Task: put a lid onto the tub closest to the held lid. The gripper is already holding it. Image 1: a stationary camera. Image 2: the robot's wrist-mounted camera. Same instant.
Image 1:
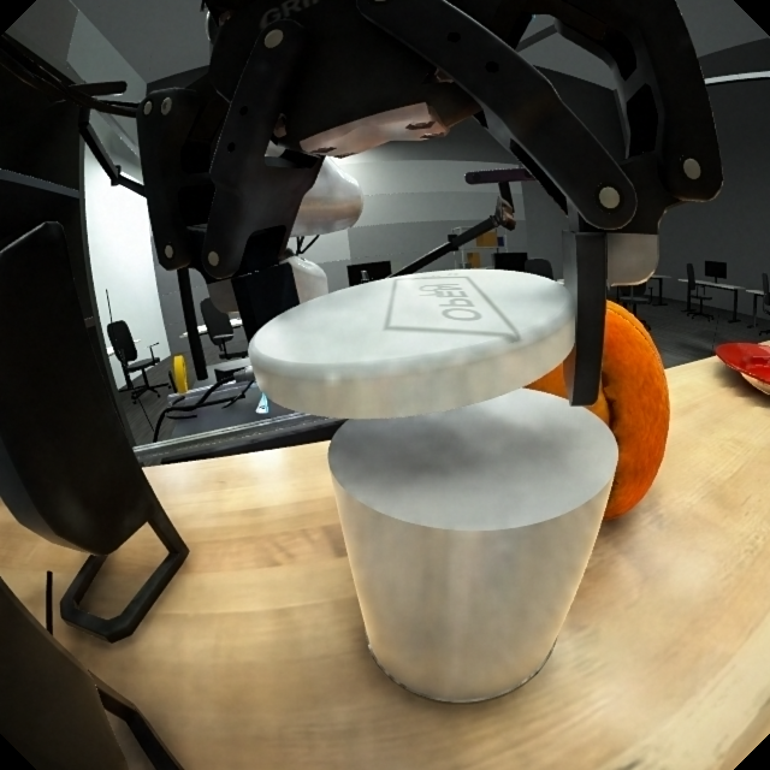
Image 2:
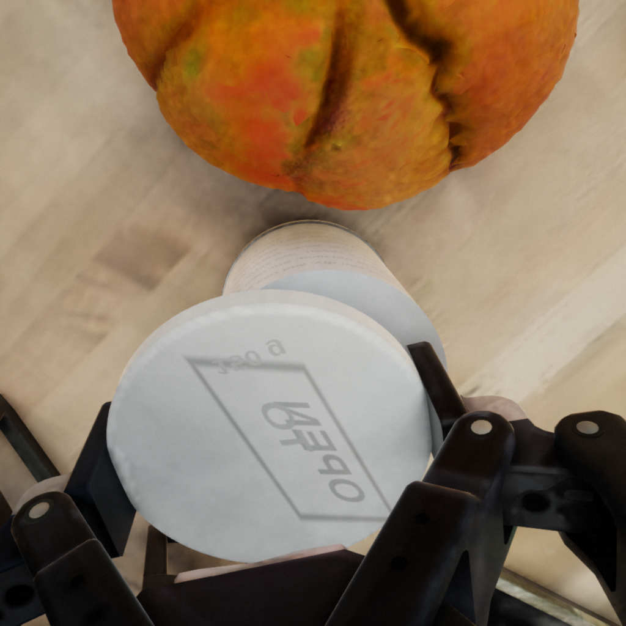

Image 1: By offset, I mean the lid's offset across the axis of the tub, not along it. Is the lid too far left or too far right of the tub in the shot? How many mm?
Left, 14 mm
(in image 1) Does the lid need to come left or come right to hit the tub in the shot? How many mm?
Right, 14 mm
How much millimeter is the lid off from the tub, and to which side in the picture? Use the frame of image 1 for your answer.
14 mm to the left
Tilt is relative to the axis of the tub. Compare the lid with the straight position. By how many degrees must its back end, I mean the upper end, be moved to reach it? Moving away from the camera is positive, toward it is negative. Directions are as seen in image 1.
+8°
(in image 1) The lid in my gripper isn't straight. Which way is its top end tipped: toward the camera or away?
Toward the camera.
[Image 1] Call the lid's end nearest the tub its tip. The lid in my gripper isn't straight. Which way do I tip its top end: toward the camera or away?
Away from the camera.
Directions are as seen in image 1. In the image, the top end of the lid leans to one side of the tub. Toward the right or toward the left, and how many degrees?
Toward the left, 4°
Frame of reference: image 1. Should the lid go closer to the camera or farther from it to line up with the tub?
Closer
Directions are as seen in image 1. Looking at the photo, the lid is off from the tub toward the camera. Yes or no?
No
